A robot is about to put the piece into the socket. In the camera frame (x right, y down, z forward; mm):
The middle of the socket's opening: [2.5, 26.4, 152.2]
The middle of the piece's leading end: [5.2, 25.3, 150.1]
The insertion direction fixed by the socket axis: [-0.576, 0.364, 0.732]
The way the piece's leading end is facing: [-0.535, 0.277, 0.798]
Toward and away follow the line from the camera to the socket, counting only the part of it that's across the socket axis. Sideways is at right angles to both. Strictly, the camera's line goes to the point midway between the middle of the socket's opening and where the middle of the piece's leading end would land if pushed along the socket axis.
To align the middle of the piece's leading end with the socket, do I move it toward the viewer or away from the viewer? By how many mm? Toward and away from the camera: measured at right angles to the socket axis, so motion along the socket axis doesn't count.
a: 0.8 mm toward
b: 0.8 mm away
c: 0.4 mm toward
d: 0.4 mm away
a
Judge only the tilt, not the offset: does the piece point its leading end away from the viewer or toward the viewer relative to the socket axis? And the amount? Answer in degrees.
away, 5°
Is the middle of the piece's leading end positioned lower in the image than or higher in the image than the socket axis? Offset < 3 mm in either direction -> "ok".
ok
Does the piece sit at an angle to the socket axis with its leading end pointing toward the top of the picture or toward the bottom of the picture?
up
